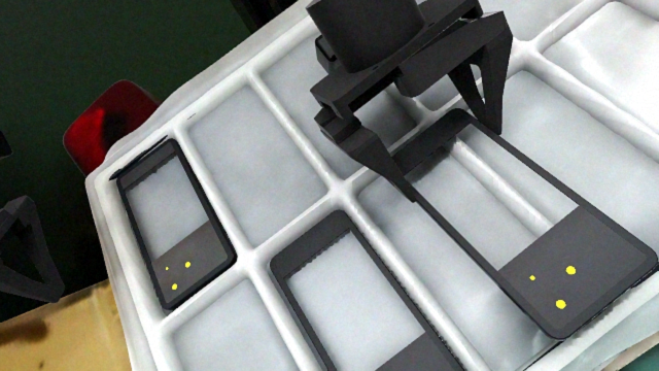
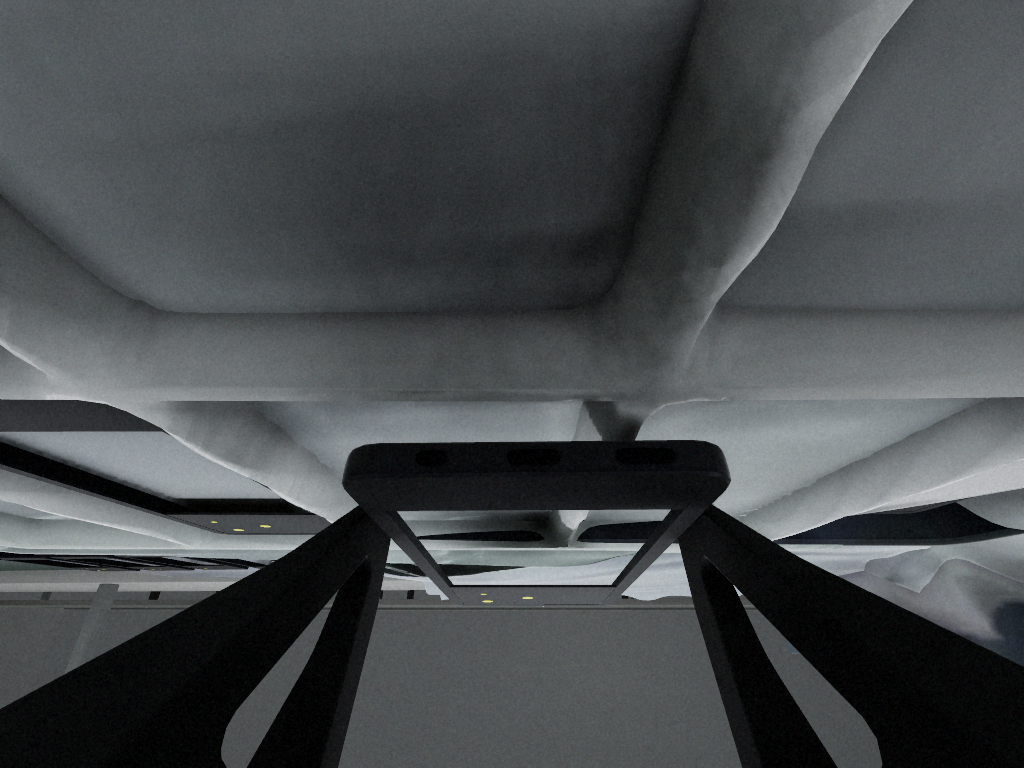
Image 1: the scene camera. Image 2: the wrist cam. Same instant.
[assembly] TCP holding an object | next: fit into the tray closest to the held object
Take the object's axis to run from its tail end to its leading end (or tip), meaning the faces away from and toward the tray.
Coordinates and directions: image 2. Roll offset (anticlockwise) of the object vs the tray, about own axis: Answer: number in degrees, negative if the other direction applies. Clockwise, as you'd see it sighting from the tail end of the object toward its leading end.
1
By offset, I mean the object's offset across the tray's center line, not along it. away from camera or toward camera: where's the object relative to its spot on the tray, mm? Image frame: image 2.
away from camera, 1.1 mm
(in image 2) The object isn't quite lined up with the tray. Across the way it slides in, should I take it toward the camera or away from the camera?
toward
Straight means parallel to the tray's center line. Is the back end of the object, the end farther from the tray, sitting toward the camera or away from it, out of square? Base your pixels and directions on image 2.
Toward the camera
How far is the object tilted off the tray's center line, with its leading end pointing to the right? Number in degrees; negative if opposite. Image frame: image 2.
0
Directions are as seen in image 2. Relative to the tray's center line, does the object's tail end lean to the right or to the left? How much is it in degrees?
0 degrees
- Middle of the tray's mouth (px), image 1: (460, 236)
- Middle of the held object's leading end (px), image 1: (498, 207)
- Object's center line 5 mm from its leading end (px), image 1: (498, 204)
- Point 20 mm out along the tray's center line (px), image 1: (460, 227)
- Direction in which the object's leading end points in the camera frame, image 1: [0.35, 0.47, 0.81]
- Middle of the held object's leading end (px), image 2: (532, 548)
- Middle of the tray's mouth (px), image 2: (446, 509)
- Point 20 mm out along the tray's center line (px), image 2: (441, 571)
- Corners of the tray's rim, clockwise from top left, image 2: (115, 400), (637, 398), (560, 546), (382, 546)
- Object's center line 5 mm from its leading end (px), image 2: (532, 564)
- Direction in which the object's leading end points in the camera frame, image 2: [0.01, -0.83, 0.56]
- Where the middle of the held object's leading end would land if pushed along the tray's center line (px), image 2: (531, 511)
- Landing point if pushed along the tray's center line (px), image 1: (497, 213)
